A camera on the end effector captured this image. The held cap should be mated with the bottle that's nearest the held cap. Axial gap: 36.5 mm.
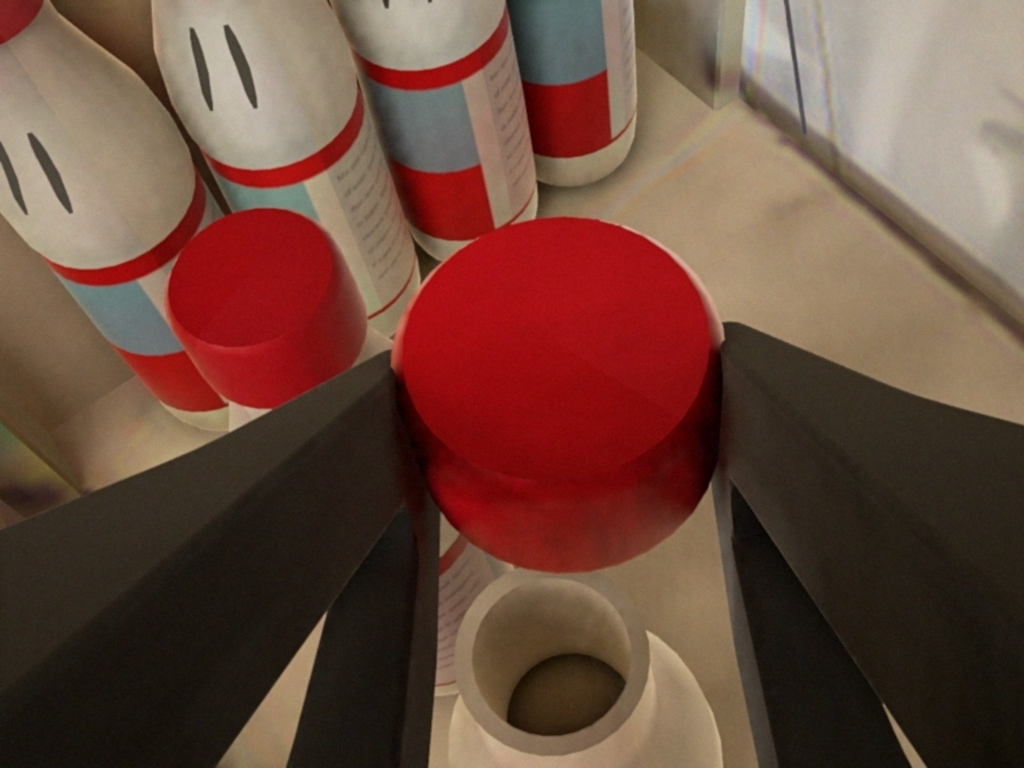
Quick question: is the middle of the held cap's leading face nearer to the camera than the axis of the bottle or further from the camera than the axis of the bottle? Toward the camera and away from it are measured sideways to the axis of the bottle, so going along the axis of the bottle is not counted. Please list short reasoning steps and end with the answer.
Lower end at (567, 430), bottle at (551, 654)
Gap along the axis ≈ 36.5 mm
Pushed straight on, it lands at (593, 577)
Its miss has a component of 64.8 px further from the camera
Scale that way ≈ 8.91 px/mm
Offset = 64.8 / 8.91 = 7.3 mm
=> further
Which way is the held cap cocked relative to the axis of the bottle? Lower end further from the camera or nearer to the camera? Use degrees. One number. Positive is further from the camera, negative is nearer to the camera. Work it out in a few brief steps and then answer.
If it were straight, the held cap would be seen about 27° from end-on
It's seen about 27° from end-on
Its back end leans 27 - 27 = 0°
=> 0
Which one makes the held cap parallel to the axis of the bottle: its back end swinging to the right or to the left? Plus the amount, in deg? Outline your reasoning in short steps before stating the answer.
Lower end at (567, 430)
10 mm back along its center line: (558, 370)
If it were straight, that would be at (557, 370)
The difference has a component of 1.3 px to the right
At about 13.28 px/mm, that's 1.3 / 13.28 = 0.1 mm
Its back end leans asin(0.1 / 10) = 1° that way, so its lower end points to the left
=> left, 1 deg
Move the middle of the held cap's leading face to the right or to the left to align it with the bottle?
left
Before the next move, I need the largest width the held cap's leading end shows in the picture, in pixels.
303 px
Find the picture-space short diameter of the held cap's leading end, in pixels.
269 px
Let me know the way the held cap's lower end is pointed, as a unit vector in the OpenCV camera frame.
[0.11, 0.49, 0.87]
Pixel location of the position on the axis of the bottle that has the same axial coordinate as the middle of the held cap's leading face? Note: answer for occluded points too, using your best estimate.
(509, 528)
